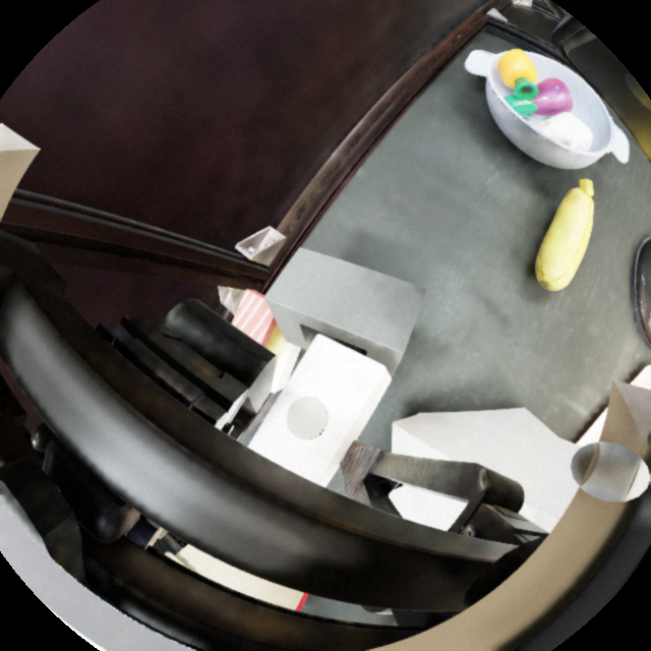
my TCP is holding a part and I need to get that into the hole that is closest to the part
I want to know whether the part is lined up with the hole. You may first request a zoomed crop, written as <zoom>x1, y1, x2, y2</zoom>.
<zoom>220, 270, 460, 510</zoom>
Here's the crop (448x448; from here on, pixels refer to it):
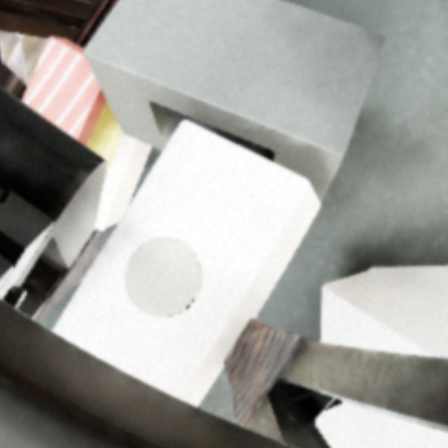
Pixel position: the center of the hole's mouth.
(211, 142)
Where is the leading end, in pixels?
(254, 160)
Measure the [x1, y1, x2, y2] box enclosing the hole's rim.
[148, 99, 275, 181]
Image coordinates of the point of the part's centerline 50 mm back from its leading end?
(150, 330)
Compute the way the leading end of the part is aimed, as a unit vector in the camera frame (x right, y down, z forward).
[0.52, -0.83, 0.20]
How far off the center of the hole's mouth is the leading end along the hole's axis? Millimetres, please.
6 mm
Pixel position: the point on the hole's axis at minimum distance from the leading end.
(203, 159)
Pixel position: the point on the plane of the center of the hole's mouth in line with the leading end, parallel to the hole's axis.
(263, 141)
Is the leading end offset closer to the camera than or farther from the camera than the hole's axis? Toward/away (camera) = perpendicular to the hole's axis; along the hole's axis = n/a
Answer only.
closer
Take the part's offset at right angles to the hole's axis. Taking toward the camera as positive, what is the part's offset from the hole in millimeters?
17 mm
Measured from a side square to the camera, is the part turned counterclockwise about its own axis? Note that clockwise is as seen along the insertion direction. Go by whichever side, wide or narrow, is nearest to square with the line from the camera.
yes
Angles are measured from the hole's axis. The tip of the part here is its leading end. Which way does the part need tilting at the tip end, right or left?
Left
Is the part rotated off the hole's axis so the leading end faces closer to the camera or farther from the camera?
closer
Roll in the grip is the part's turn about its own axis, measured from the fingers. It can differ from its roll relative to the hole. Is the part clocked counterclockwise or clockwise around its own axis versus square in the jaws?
counterclockwise
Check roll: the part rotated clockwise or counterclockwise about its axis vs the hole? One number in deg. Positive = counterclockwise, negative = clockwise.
13
